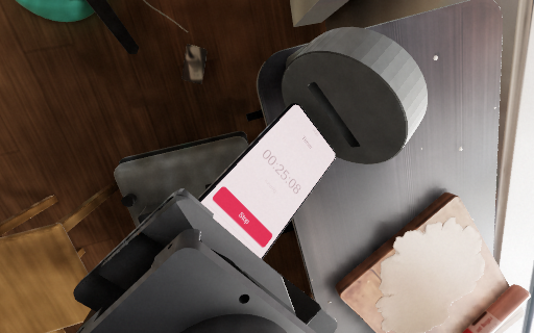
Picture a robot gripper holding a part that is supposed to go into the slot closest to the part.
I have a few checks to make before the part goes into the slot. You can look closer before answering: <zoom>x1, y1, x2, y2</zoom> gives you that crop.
<zoom>180, 60, 410, 290</zoom>
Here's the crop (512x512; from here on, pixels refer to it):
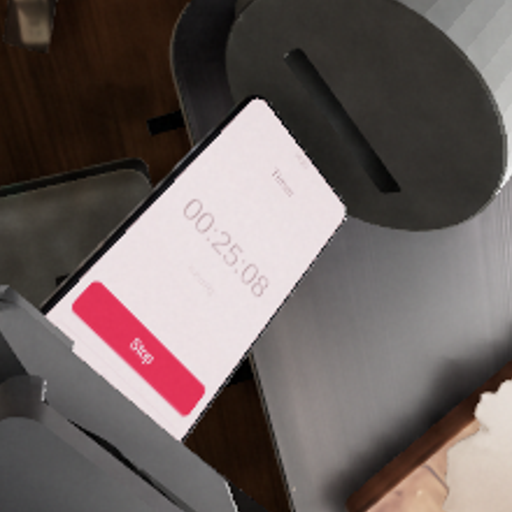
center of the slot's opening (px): (343, 125)
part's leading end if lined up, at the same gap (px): (330, 141)
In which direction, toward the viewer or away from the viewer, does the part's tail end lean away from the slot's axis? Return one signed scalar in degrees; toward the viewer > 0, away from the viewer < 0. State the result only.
5
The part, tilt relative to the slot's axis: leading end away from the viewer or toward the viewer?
away
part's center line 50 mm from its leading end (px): (239, 227)
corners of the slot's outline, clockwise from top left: (281, 56), (299, 46), (403, 191), (381, 193)
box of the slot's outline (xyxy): [281, 46, 403, 193]
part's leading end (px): (302, 153)
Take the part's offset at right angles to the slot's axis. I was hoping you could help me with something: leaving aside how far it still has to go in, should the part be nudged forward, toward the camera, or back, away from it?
forward
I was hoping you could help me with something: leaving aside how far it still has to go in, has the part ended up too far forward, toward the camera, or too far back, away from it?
back
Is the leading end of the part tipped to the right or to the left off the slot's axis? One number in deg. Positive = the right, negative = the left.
-1
